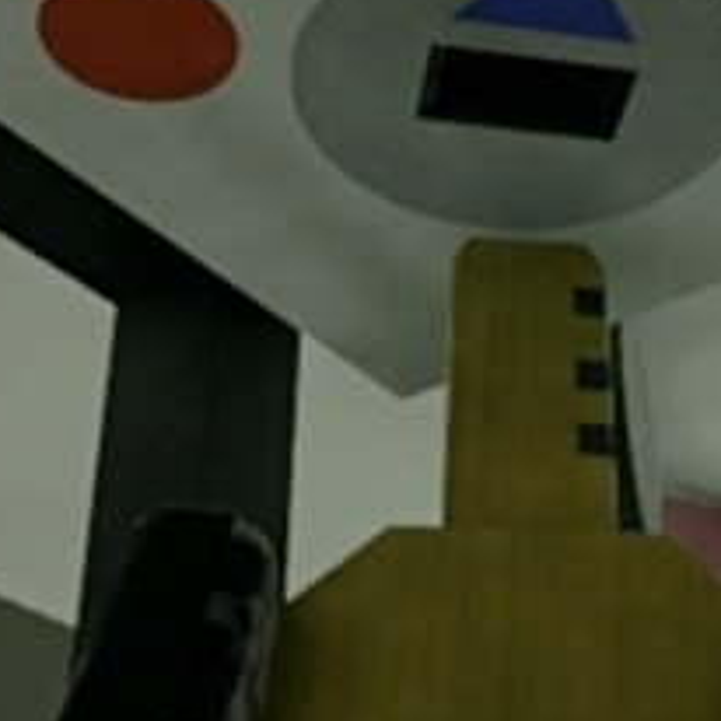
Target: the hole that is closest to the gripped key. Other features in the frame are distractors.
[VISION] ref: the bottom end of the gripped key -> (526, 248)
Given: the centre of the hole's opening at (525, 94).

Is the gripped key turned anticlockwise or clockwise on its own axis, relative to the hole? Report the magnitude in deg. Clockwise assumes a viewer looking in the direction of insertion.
6° anticlockwise
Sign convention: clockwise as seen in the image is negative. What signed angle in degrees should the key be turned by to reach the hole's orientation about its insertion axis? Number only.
-6
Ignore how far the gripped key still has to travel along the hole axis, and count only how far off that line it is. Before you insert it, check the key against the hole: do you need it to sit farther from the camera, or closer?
Closer
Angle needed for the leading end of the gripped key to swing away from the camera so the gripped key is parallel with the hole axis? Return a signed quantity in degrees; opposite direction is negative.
-7
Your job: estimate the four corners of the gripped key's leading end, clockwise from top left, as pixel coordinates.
(459, 228), (596, 237), (590, 267), (457, 259)
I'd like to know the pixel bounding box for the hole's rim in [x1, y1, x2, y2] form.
[426, 51, 627, 135]
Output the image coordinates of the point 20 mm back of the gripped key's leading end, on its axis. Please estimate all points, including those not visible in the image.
(527, 494)
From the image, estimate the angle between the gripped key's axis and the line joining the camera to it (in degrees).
47
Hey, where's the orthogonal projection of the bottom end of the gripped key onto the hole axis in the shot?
(528, 174)
